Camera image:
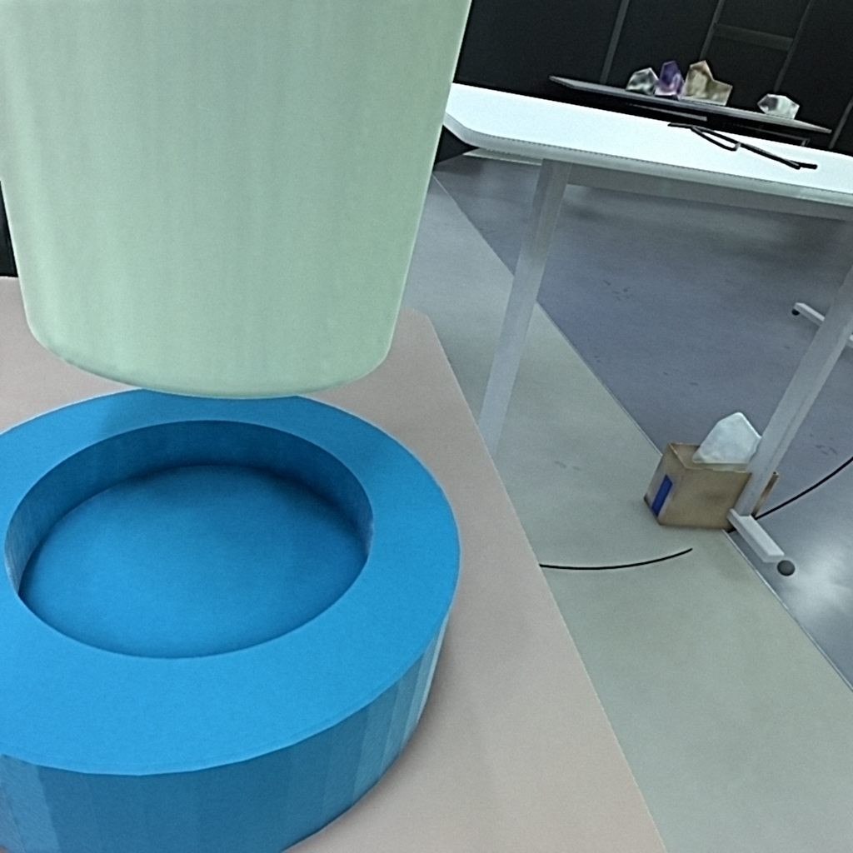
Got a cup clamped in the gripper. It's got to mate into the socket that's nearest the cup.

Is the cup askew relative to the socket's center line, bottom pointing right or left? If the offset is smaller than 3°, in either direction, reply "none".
none
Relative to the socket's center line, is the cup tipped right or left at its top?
Right
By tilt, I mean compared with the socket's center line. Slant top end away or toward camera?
toward
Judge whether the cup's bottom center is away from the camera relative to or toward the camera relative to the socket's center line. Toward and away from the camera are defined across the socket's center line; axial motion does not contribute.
Away
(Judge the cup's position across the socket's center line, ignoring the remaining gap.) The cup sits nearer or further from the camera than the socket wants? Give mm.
Further, 17 mm.
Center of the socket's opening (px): (204, 514)
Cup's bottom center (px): (223, 330)
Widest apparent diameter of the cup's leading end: 355 px
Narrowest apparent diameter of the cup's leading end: 120 px
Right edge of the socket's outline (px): (370, 505)
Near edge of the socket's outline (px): (203, 656)
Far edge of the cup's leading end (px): (220, 282)
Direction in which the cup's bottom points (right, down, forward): [-0.17, 0.88, 0.44]
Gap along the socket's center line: 33 mm
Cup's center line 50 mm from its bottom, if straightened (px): (221, 44)
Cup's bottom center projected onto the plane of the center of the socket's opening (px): (224, 461)
